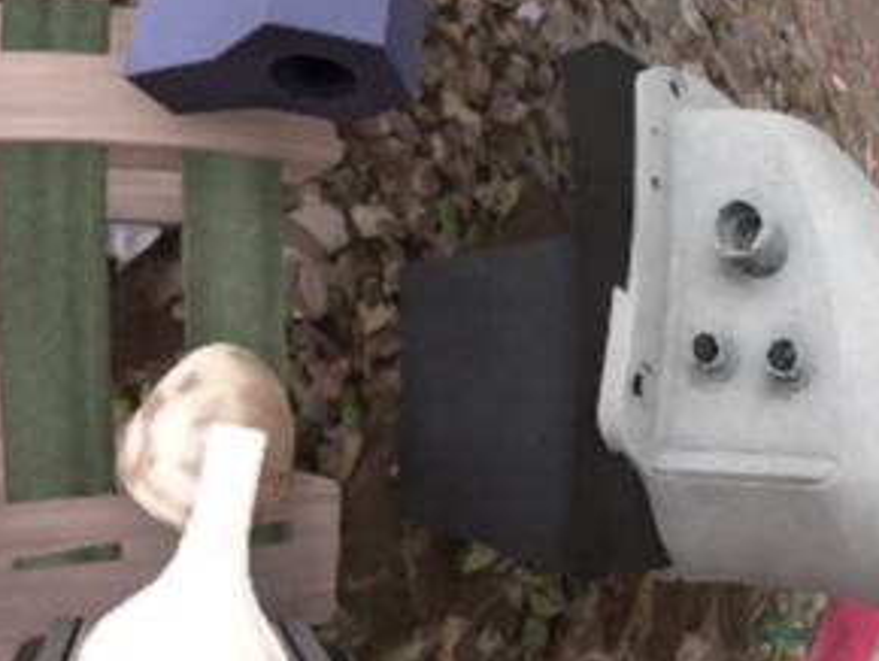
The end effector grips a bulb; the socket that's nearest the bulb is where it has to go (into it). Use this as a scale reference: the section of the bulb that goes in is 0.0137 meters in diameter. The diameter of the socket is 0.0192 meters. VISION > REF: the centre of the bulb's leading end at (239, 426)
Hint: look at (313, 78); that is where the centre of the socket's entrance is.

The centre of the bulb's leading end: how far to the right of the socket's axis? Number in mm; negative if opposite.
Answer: -2
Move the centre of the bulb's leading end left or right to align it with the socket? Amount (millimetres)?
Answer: Right, 2 mm
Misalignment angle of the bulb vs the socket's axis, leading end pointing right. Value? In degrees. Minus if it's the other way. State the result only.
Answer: 0
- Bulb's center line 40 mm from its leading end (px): (201, 618)
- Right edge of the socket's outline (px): (358, 87)
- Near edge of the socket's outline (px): (317, 56)
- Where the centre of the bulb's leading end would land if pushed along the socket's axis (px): (303, 76)
